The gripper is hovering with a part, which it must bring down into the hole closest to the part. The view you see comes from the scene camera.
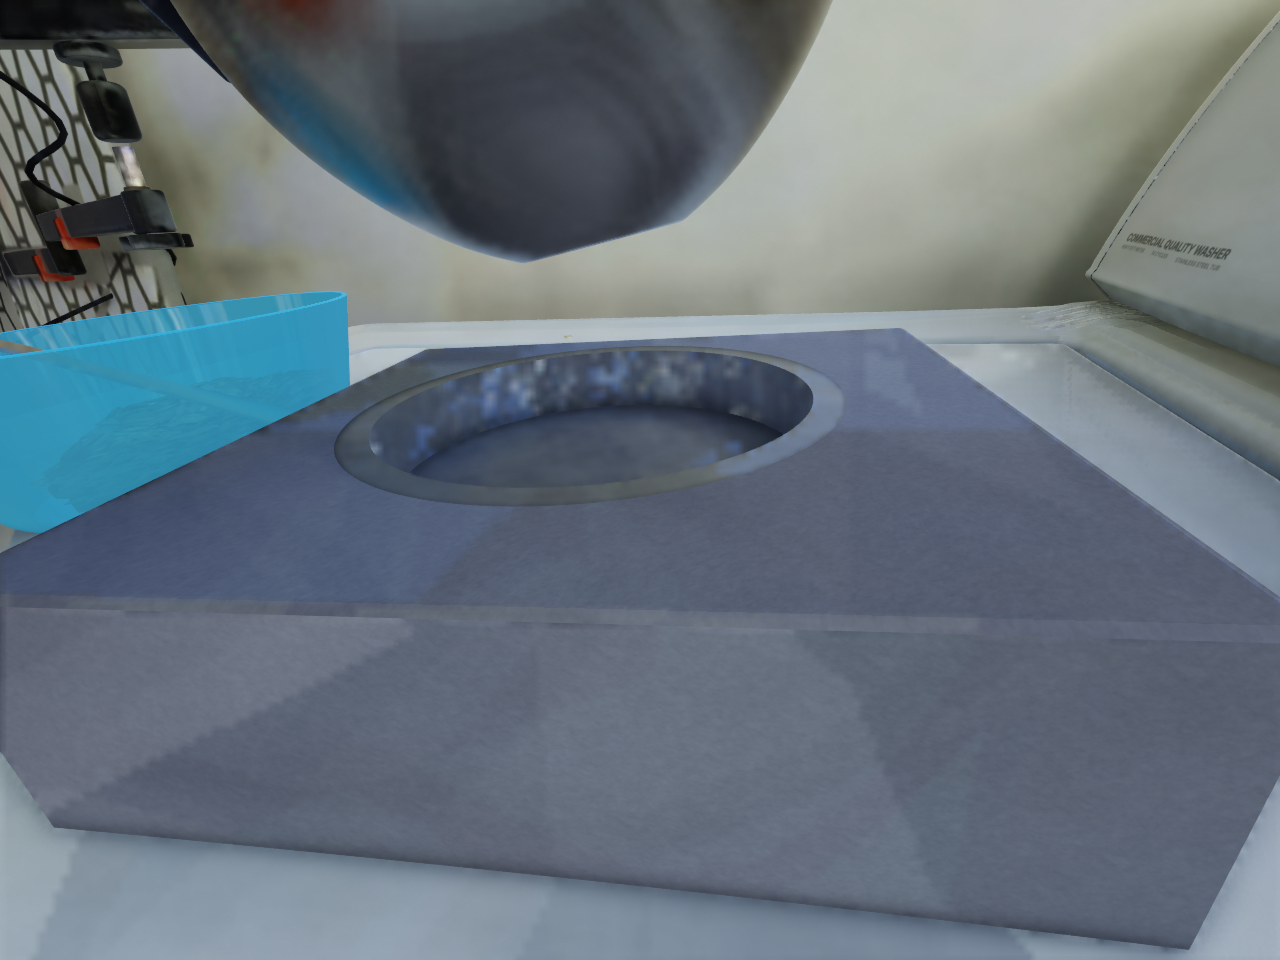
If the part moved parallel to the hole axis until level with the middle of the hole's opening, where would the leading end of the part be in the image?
(611, 363)

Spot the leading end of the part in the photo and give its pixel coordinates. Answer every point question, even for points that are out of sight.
(601, 243)

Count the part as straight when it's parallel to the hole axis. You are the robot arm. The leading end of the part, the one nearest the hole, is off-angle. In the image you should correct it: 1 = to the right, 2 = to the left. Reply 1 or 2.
2

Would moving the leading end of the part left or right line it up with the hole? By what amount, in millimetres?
left, 4 mm

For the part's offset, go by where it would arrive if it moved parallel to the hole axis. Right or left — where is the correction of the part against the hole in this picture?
Left

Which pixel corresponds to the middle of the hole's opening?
(594, 397)

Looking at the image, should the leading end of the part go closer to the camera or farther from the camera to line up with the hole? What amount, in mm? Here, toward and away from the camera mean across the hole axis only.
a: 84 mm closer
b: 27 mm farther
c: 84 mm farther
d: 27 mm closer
d

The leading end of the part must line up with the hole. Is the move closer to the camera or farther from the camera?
closer

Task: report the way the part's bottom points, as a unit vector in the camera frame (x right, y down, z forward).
[0.23, 0.90, 0.37]

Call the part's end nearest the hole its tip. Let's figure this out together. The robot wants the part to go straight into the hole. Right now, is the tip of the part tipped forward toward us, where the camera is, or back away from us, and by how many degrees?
Forward toward us, 2.7 degrees.

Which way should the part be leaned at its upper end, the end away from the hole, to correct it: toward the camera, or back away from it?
Toward the camera

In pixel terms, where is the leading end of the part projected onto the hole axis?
(578, 252)

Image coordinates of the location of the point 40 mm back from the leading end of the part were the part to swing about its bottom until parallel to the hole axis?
(580, 13)

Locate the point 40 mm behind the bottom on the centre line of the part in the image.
(547, 22)

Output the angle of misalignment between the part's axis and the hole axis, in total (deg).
9.4°
